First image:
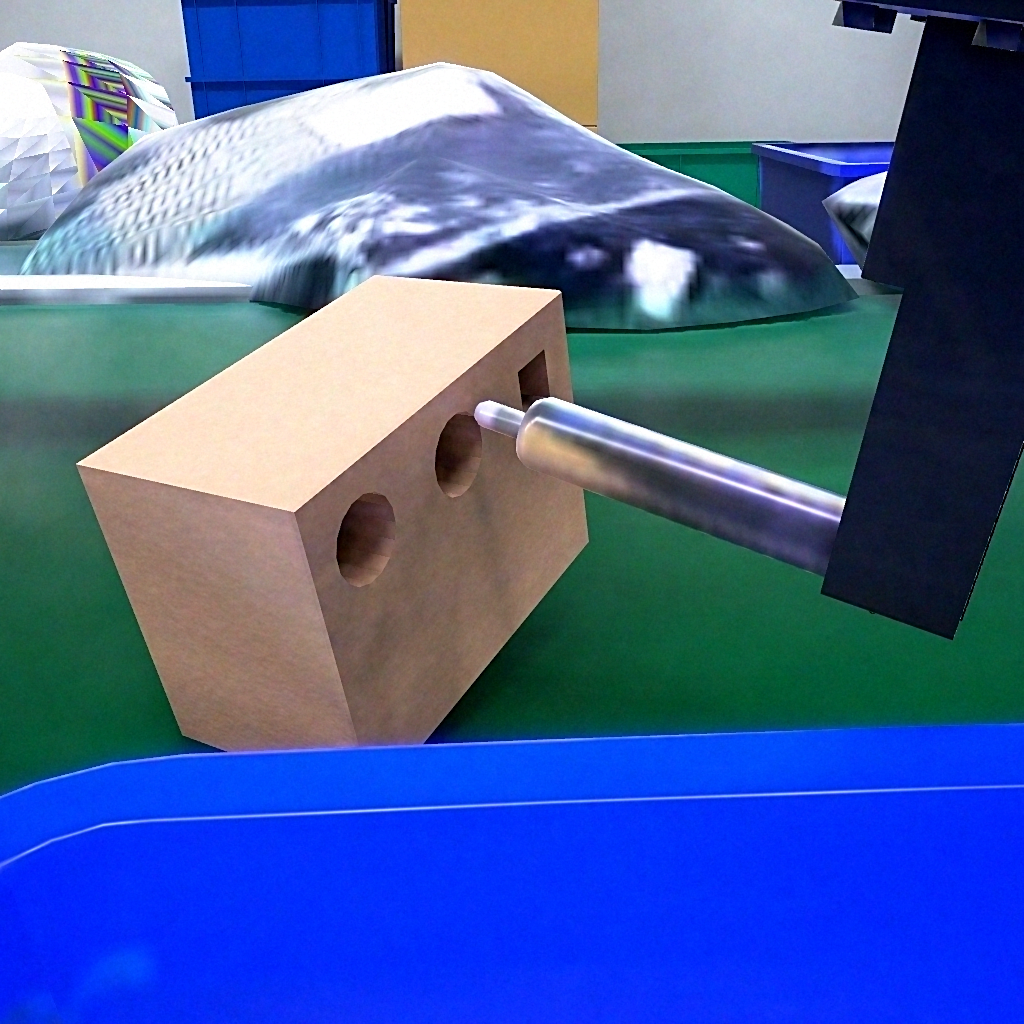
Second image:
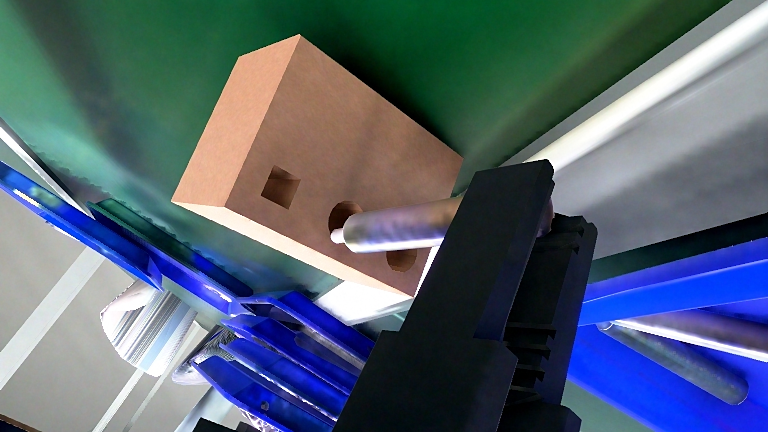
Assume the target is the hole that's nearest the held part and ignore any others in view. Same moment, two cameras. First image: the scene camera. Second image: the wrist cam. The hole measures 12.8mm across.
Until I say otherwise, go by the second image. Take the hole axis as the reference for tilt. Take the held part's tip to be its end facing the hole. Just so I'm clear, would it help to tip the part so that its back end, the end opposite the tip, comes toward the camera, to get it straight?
Yes
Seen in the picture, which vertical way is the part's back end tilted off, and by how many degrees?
Up, 10°
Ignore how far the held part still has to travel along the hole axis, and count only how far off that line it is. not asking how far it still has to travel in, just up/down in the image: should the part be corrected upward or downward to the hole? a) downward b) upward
b
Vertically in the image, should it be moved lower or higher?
Higher
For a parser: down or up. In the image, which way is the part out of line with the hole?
down
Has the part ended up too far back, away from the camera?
No
